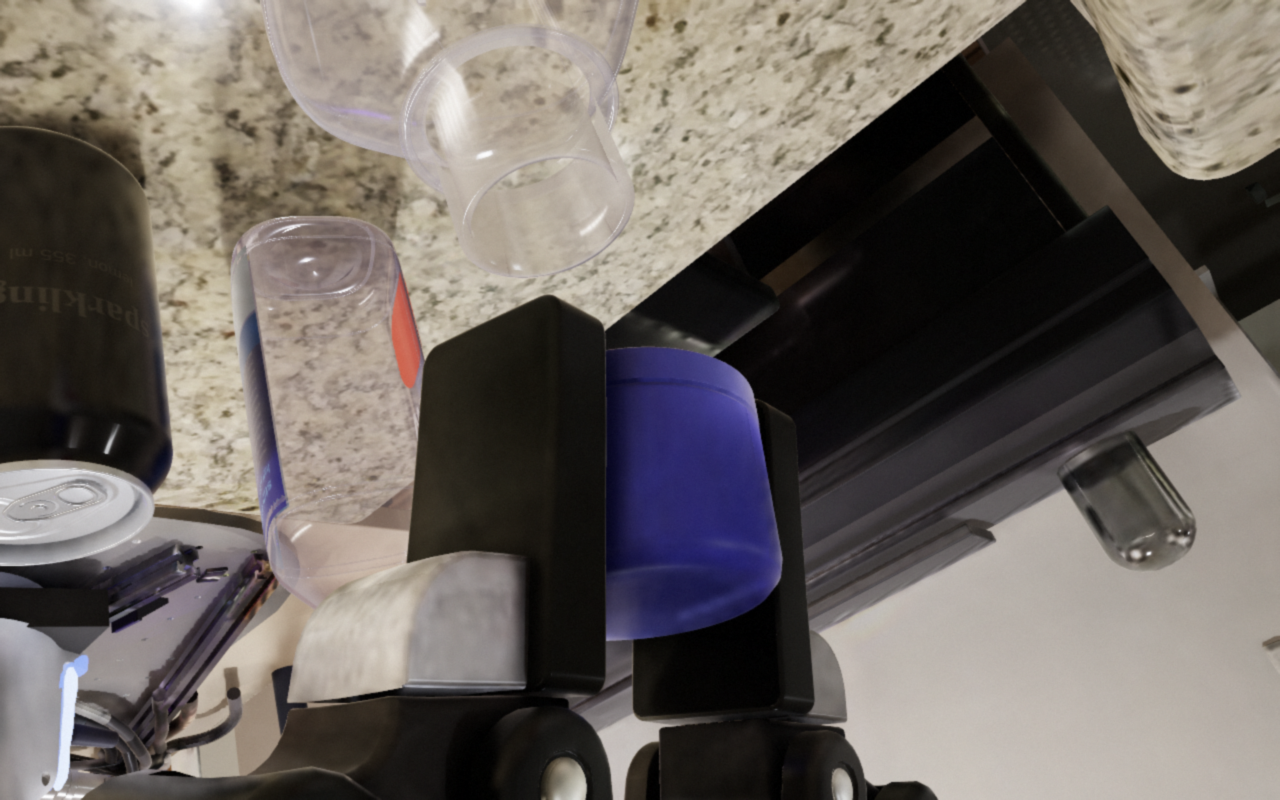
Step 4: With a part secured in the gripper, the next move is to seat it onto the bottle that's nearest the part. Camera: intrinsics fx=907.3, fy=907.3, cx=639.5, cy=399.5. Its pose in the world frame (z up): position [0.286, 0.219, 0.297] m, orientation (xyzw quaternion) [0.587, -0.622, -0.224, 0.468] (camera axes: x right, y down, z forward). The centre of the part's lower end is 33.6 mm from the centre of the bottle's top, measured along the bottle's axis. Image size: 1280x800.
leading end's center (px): [626, 416]
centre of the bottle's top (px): [548, 218]
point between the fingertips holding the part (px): [624, 387]
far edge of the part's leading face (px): [644, 469]
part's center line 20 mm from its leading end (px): [644, 577]
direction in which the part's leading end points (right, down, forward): [-0.11, -0.86, 0.49]
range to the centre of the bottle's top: 12.8 cm
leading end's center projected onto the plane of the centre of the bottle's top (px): [549, 210]
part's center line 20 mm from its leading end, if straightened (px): [683, 569]
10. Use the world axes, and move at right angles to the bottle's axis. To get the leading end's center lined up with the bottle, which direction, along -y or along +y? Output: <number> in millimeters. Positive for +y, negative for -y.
0.1
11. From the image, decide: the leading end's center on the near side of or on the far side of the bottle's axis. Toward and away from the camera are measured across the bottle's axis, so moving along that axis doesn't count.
near side
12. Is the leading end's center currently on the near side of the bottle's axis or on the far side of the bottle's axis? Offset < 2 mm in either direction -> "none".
none
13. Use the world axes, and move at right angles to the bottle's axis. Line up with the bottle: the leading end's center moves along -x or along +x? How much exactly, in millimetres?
-x, 1.6 mm
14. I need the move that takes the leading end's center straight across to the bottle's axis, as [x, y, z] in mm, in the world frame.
[-1.6, 0.1, 0.0]
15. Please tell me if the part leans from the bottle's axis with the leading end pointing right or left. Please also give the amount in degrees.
right, 12 degrees
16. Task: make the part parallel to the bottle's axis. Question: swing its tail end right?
yes
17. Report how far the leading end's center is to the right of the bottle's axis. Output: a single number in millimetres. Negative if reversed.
0.5
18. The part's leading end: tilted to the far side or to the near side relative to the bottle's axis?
far side
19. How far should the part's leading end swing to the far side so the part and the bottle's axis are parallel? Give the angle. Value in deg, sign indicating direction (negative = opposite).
-2
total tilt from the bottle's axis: 12 degrees
